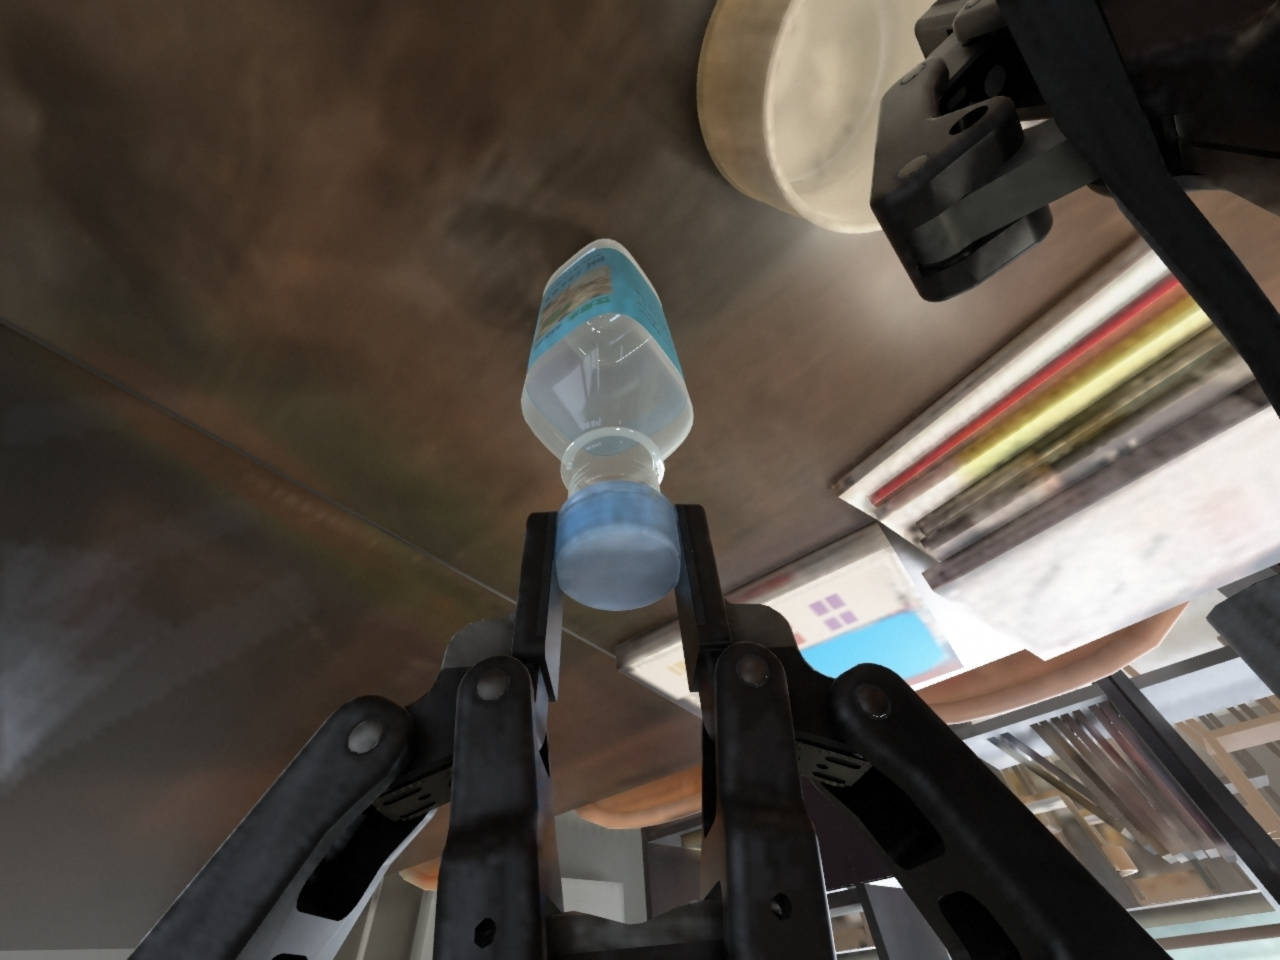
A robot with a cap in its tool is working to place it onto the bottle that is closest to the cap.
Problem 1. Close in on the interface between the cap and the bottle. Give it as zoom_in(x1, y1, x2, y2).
zoom_in(520, 430, 770, 680)
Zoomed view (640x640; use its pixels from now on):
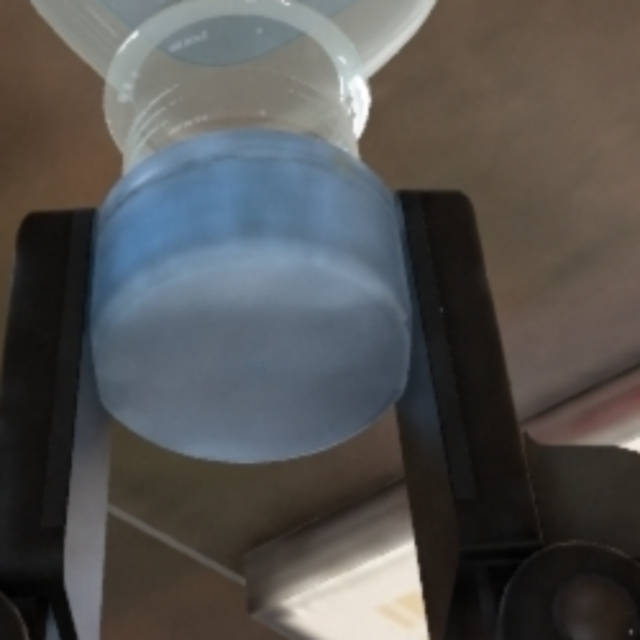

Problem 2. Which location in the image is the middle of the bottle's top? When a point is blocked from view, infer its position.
(243, 198)

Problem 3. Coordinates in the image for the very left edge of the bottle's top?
(121, 206)

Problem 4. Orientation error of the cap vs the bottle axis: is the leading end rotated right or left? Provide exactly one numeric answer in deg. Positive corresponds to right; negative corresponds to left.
1.3

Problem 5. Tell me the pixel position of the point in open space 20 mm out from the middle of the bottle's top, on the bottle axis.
(251, 341)

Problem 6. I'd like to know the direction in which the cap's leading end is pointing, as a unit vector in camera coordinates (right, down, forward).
[-0.06, -0.63, 0.78]

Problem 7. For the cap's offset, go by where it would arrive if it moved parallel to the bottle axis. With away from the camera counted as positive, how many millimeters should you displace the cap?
6.0 mm

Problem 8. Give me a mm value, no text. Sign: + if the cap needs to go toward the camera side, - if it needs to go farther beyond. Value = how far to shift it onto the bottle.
-6.0

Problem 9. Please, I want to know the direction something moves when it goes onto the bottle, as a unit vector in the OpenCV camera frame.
[-0.08, -0.66, 0.75]

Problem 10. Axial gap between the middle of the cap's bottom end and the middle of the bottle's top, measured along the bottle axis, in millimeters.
12.7 mm

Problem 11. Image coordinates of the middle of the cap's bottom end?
(249, 245)

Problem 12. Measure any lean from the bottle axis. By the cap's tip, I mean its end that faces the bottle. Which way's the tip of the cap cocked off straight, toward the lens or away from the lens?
Away

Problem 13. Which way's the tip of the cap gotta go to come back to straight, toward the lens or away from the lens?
Toward

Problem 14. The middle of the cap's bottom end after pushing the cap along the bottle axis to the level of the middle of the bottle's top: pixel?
(244, 158)
